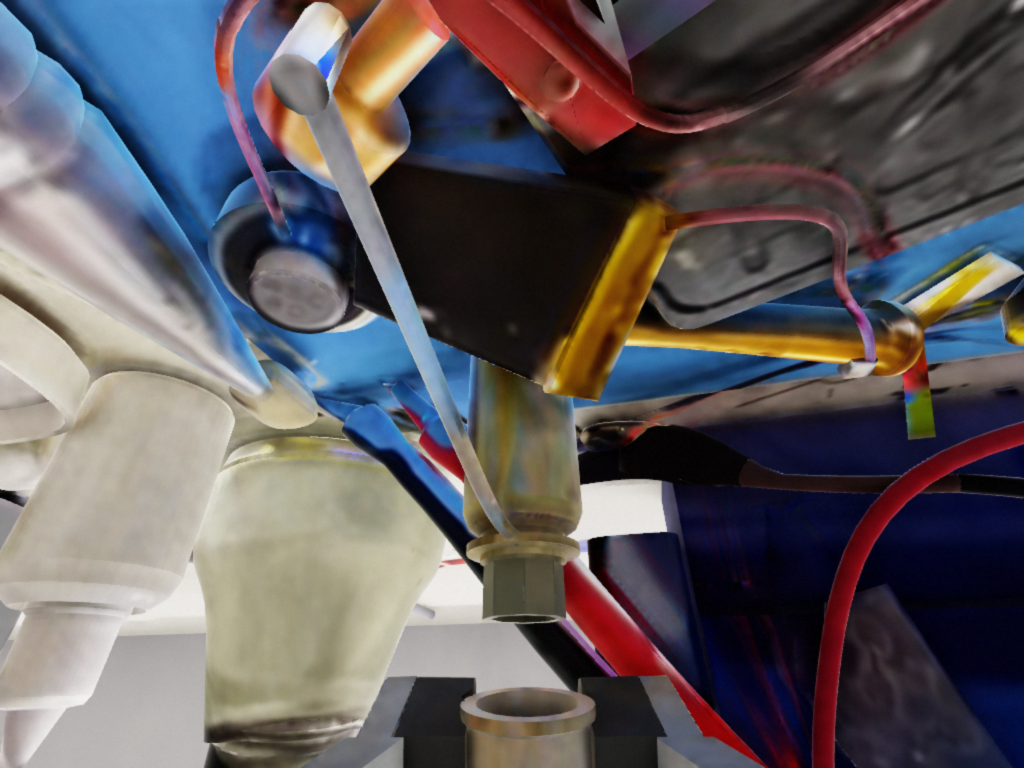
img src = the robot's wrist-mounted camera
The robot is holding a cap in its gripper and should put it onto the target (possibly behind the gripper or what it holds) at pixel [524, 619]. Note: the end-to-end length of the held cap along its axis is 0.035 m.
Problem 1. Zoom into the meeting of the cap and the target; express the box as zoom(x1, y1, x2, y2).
zoom(390, 528, 630, 768)
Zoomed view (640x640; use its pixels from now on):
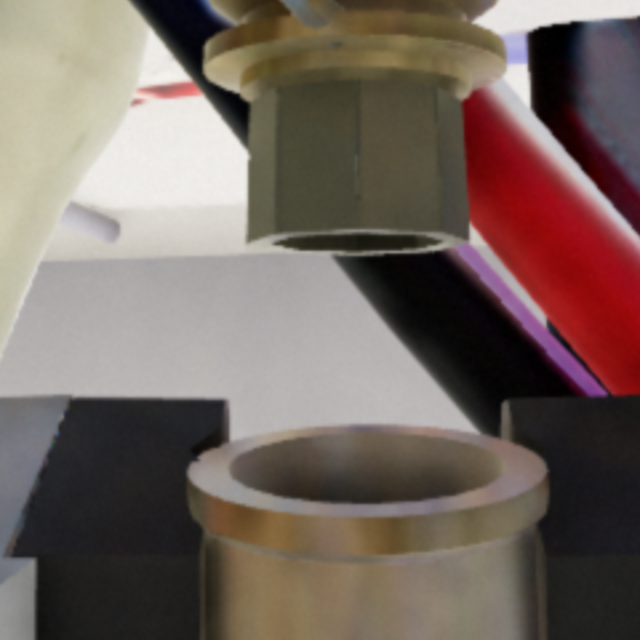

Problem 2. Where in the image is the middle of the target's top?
(358, 243)

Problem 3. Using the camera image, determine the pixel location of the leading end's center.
(366, 464)

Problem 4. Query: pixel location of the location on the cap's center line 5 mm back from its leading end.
(369, 575)

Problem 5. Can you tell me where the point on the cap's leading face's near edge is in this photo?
(368, 517)

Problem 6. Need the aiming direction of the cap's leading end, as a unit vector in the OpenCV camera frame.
[-0.01, -0.93, 0.38]

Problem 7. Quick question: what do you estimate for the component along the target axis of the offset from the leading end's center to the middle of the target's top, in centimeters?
1.12 cm

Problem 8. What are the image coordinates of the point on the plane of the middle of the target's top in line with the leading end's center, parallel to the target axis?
(362, 238)

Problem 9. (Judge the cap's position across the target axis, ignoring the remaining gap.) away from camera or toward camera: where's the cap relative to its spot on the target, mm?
toward camera, 2.7 mm

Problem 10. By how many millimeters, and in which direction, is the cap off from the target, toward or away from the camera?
2.7 mm toward the camera

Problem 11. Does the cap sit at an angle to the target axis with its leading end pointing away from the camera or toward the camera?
toward

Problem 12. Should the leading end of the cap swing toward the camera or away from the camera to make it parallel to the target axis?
away
